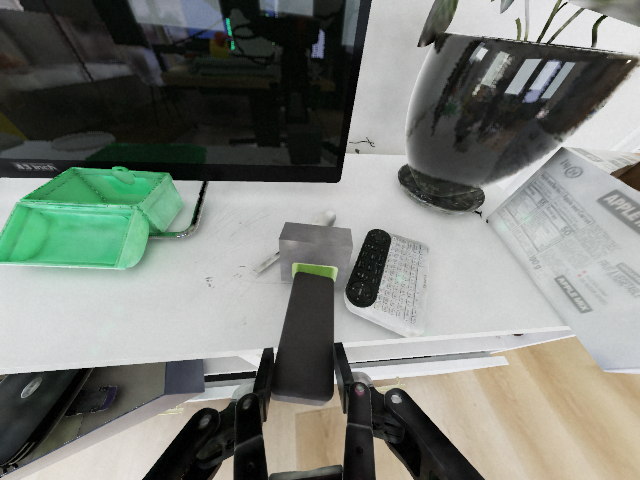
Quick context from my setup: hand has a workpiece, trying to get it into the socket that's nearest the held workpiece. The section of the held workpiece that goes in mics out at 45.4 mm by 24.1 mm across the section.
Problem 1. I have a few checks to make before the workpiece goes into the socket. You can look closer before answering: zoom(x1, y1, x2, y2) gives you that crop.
zoom(200, 200, 440, 440)
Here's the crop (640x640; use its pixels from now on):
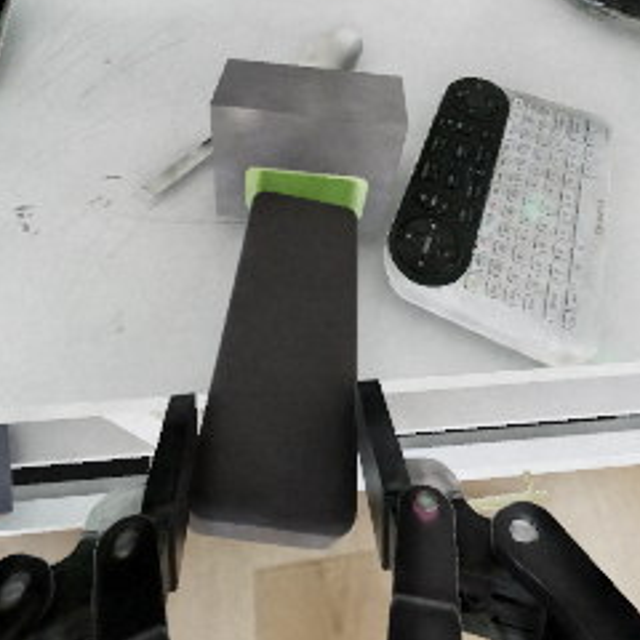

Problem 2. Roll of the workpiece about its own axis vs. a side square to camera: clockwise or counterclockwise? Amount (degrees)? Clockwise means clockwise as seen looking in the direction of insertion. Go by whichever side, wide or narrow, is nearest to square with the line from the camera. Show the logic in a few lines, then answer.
Across its leading end, its midline runs from [256, 202] to [348, 221]
Square to the camera, that would run from [256, 206] to [349, 217]
So it's rolled about 8° clockwise
Answer: Clockwise, 8°

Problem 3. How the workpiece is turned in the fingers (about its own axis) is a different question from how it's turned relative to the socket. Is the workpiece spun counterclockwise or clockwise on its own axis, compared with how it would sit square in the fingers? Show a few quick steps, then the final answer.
Across its leading end, its midline runs from [256, 202] to [348, 221]
Square in the fingers, that would run from [256, 208] to [349, 215]
So it's rolled about 11° clockwise
Answer: Clockwise

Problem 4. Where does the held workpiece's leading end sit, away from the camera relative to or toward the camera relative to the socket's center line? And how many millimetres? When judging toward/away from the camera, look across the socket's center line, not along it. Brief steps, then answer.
Leading end at [302, 212], socket at [305, 195]
Gap along the axis ≈ 5.9 mm
Pushed straight in, it lands at [303, 202]
Its miss has a component of 7.0 px away from the camera
Scale that way ≈ 1.53 px/mm
Offset = 7.0 / 1.53 = 4.6 mm
Answer: Away, 4.6 mm

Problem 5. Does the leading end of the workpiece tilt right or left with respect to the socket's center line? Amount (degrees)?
0°

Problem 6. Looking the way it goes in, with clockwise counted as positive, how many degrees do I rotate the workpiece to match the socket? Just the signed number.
-8

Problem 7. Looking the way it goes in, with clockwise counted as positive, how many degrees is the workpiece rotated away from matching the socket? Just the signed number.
+8
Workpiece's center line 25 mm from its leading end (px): [297, 261]
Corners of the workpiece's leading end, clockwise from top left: [260, 185], [354, 205], [341, 236], [252, 218]
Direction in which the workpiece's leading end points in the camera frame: [0.06, -0.61, 0.79]
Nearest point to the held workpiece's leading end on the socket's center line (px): [304, 205]
